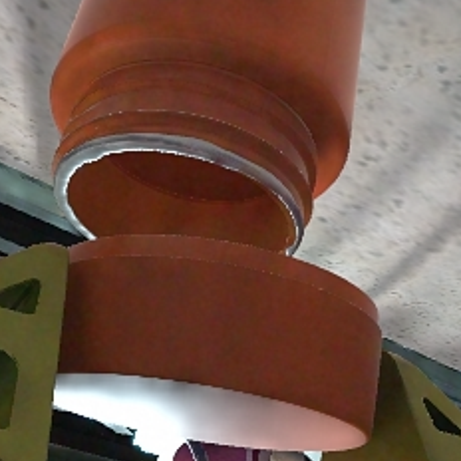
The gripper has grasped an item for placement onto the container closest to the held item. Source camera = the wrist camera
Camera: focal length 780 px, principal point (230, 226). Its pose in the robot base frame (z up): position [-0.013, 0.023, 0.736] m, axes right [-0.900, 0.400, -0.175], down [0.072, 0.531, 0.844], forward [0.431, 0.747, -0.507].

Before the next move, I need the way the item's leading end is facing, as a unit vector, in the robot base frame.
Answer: [-0.03, -0.13, -0.99]

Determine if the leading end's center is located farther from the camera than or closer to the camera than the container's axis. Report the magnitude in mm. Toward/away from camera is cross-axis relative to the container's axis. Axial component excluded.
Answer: 0.2 mm farther

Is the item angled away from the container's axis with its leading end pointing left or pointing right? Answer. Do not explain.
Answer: left

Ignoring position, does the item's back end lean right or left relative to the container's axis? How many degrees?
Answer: 2.5° right

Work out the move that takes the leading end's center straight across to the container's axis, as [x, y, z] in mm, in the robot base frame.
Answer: [7.3, -4.8, 0.0]

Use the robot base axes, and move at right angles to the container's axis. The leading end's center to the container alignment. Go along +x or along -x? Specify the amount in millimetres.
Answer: 7.3 mm +x

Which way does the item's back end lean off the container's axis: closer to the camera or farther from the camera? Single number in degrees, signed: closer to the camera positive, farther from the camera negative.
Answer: -7.4

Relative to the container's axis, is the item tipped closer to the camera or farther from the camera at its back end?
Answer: farther

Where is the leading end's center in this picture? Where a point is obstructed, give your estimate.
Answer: (215, 299)

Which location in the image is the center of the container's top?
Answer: (176, 219)

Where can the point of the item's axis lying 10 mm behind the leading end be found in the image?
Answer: (204, 362)

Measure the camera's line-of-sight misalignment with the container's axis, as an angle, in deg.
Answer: 60.0

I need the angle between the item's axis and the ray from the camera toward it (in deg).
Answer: 72.5

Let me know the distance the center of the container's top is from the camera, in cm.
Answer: 12.6 cm

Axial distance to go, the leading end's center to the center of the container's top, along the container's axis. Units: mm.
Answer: 12.2 mm

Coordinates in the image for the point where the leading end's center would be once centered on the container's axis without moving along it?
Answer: (159, 286)

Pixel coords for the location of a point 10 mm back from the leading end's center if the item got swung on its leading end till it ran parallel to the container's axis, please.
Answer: (202, 359)
